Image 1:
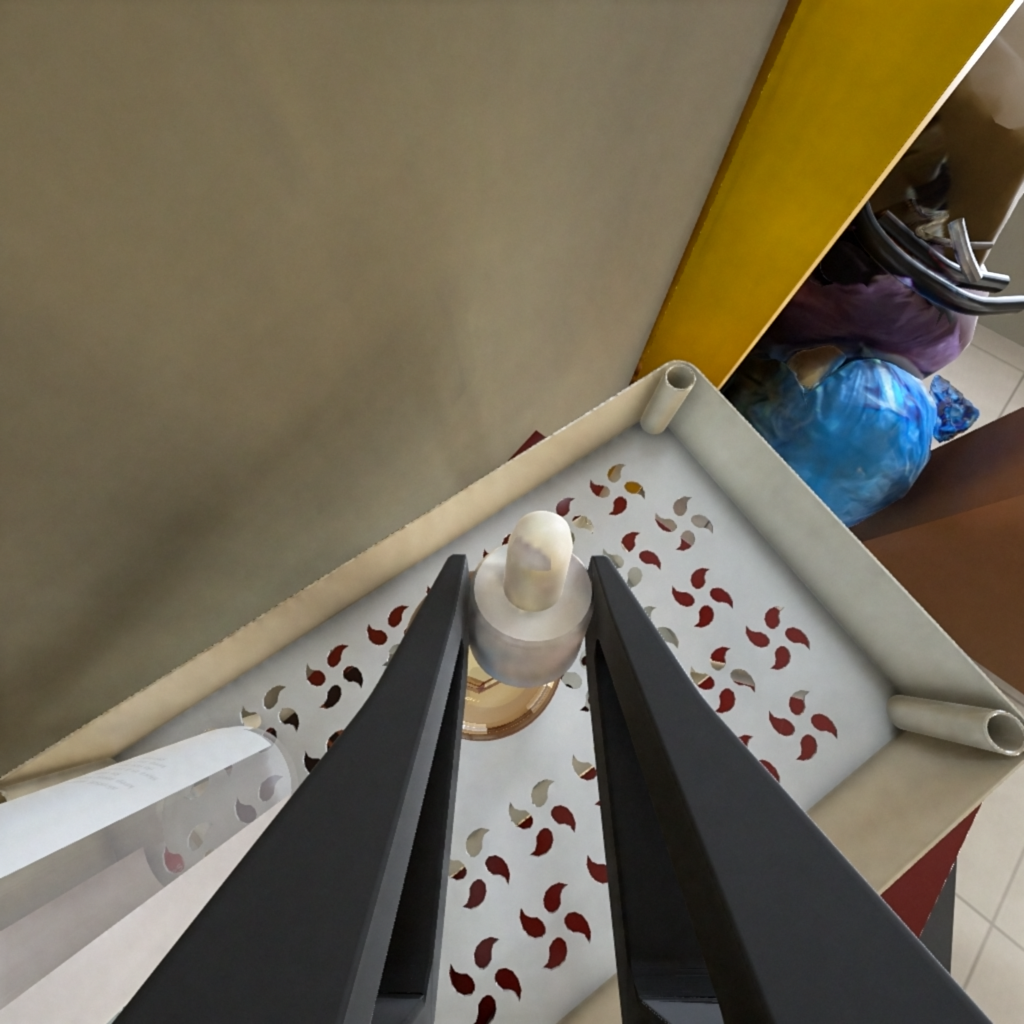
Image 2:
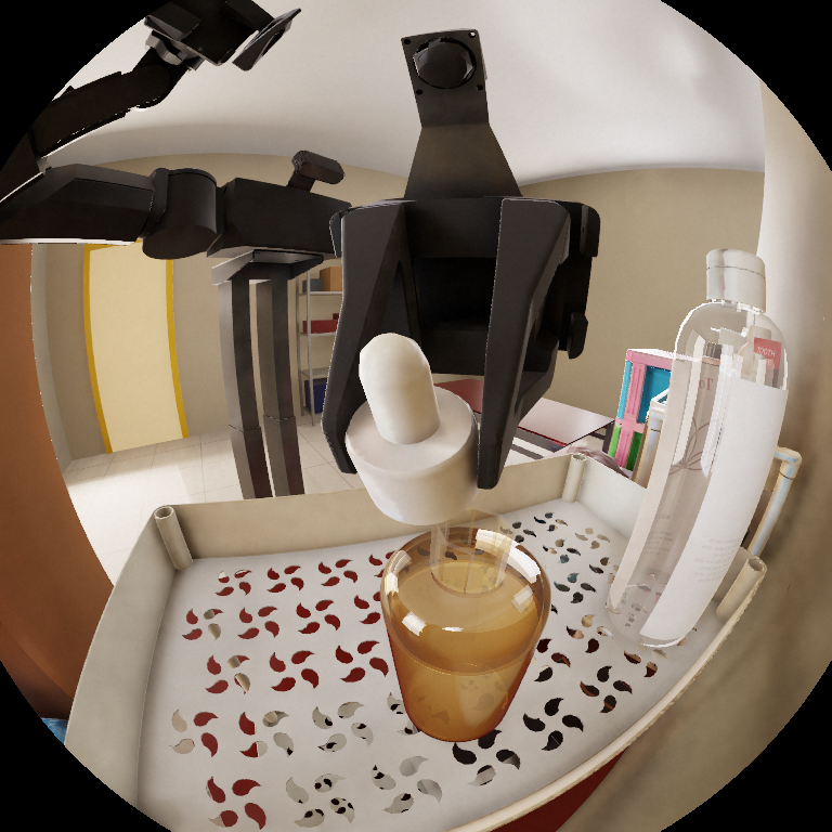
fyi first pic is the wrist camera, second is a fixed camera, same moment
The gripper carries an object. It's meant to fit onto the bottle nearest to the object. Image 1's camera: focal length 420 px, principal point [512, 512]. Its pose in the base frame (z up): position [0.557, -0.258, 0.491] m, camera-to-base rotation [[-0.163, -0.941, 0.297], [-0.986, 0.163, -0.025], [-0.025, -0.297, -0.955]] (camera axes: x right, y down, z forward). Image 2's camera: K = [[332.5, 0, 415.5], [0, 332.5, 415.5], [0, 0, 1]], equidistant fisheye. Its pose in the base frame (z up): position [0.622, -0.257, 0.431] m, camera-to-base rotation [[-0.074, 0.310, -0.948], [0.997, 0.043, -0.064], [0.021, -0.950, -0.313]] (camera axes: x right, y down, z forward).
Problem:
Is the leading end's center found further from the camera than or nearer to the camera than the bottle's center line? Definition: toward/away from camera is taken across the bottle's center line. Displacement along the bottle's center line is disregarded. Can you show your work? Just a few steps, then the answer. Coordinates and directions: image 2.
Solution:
Leading end at [424, 475], bottle at [473, 528]
Gap along the axis ≈ 15.3 mm
Pushed straight on, it lands at [421, 531]
Its miss has a component of 7.8 px nearer to the camera
Scale that way ≈ 2.54 px/mm
Offset = 7.8 / 2.54 = 3.1 mm
Final answer: nearer

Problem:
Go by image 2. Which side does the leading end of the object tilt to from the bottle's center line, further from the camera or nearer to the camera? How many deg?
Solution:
25° further

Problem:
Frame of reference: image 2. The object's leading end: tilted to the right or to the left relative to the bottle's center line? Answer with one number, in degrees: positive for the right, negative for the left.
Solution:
+4

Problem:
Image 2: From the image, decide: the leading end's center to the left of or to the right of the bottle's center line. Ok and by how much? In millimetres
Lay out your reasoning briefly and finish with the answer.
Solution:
Leading end at [424, 475], bottle at [473, 528]
Gap along the axis ≈ 15.3 mm
Pushed straight on, it lands at [421, 531]
Its miss has a component of 50.8 px to the left
Scale that way ≈ 4.22 px/mm
Offset = 50.8 / 4.22 = 12.0 mm
Final answer: 12.0 mm left
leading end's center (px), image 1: [524, 629]
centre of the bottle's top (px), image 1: [477, 649]
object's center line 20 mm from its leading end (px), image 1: [527, 578]
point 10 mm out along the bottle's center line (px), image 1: [473, 650]
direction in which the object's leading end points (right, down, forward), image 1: [0.00, 0.67, 0.74]
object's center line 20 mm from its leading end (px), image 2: [413, 403]
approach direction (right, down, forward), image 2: [-0.02, 0.95, 0.31]
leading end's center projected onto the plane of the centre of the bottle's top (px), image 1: [524, 631]
